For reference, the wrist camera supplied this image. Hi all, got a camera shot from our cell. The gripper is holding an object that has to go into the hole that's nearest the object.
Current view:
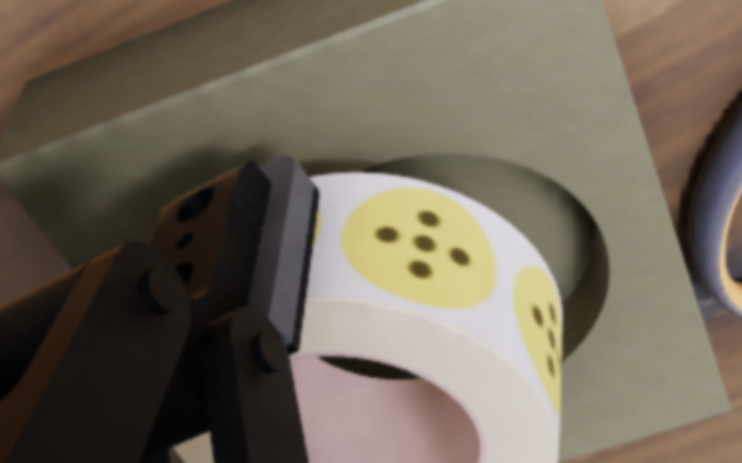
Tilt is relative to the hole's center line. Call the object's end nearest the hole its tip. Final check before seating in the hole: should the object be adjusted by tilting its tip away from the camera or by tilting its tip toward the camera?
It should be adjusted by tilting its tip 3° away from the camera.
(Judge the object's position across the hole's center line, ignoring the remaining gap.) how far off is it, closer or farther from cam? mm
closer, 10.4 mm
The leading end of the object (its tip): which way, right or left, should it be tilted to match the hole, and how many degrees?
Left, 11°
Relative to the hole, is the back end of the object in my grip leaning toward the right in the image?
No
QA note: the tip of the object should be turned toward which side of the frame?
Left
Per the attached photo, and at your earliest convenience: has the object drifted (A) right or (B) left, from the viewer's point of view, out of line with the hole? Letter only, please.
B
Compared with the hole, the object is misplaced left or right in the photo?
Left
